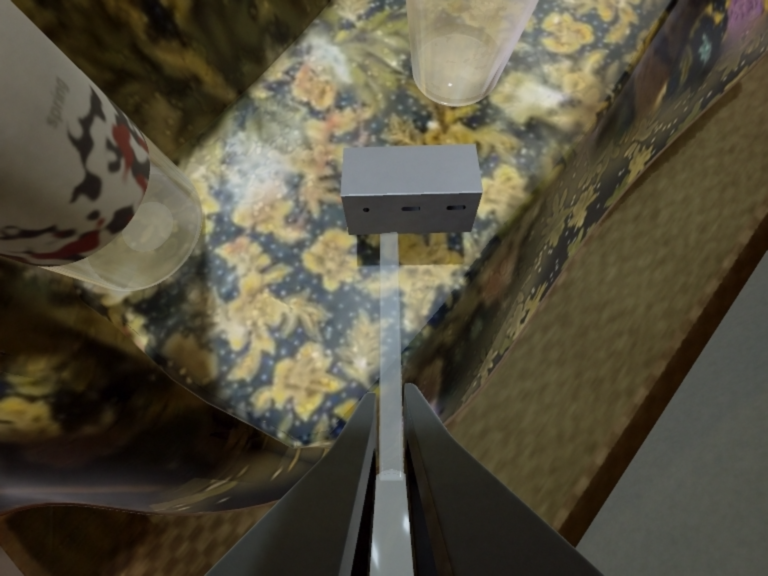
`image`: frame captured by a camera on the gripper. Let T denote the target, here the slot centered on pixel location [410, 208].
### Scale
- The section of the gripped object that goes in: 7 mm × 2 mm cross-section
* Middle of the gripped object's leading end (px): (388, 233)
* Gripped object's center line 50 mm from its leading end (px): (390, 359)
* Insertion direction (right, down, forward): [0.00, -0.89, 0.46]
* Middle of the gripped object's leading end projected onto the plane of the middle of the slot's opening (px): (388, 209)
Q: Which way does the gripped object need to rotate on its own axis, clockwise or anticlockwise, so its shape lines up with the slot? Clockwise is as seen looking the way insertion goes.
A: Clockwise
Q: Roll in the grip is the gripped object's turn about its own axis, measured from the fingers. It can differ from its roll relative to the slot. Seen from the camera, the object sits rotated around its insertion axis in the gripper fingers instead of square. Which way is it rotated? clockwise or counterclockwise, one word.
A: counterclockwise
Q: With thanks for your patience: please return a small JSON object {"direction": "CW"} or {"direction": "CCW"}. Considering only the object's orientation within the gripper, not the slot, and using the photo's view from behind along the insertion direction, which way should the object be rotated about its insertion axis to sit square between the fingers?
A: {"direction": "CW"}
